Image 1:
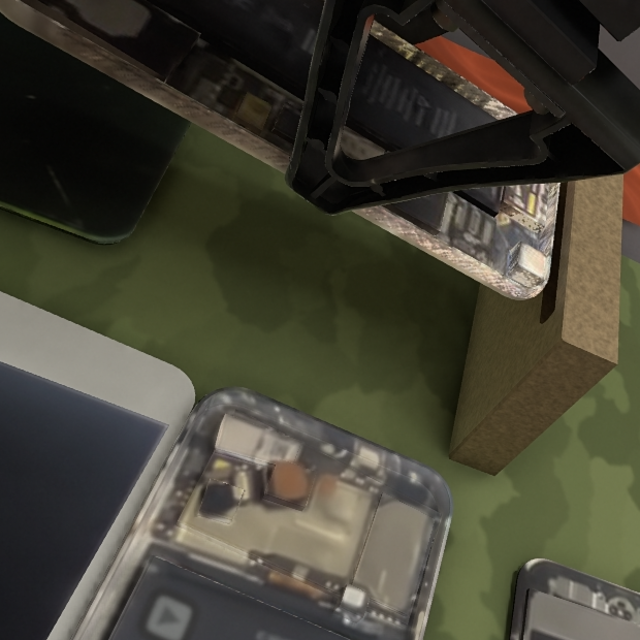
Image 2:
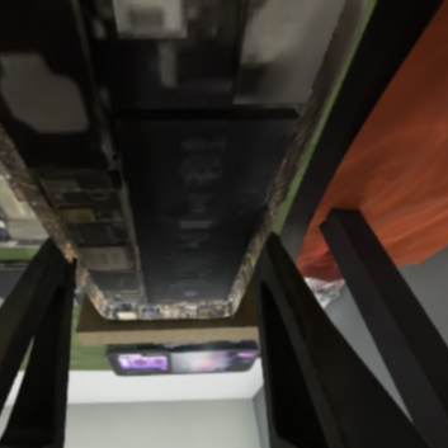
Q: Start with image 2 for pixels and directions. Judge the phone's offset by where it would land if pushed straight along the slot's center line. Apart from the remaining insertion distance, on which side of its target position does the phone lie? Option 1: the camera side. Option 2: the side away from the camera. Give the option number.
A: 1
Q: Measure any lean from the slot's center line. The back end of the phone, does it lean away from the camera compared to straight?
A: No
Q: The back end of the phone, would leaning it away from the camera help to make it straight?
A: Yes
